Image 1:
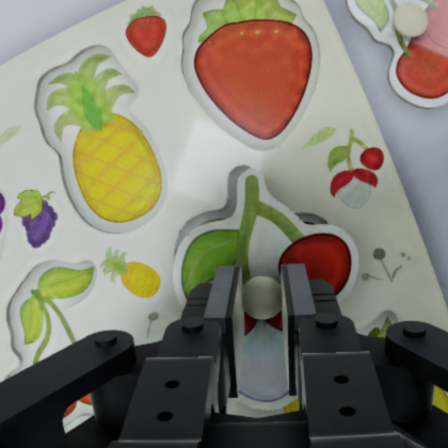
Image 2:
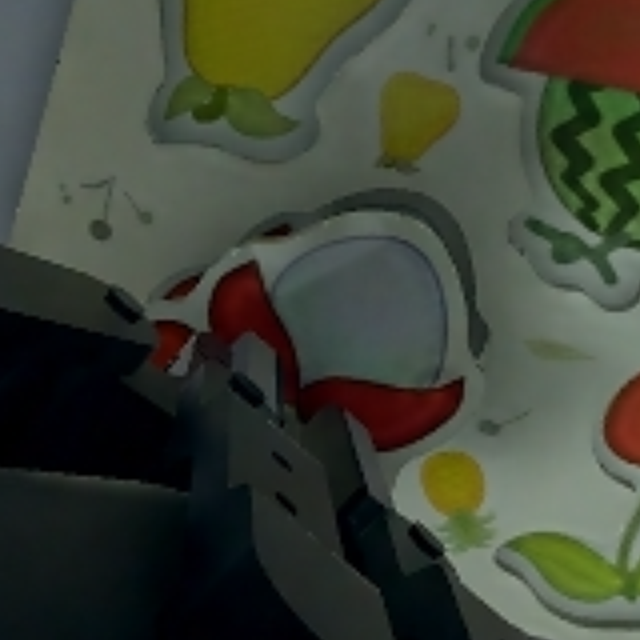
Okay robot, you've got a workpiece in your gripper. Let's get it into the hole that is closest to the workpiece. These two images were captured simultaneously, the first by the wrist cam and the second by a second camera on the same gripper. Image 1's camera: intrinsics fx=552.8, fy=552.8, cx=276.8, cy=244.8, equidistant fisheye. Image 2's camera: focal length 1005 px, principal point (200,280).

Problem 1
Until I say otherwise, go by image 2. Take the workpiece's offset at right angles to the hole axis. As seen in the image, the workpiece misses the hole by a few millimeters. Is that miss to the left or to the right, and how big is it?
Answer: To the left, 2.9 mm
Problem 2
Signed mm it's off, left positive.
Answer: 2.9 mm
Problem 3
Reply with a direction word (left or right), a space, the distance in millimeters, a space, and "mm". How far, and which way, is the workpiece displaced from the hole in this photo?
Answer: left 2.9 mm
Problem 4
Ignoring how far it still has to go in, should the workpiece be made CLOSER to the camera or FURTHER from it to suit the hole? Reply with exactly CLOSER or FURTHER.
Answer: FURTHER
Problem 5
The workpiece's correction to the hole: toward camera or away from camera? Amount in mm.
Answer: Away from camera, 2.7 mm.
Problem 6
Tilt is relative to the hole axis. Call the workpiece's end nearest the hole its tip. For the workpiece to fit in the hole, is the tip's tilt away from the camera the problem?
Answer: Yes
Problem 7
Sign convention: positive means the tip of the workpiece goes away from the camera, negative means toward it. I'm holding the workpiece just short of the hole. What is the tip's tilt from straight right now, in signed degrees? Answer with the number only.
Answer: 6
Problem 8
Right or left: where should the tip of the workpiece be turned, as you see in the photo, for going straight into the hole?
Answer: right
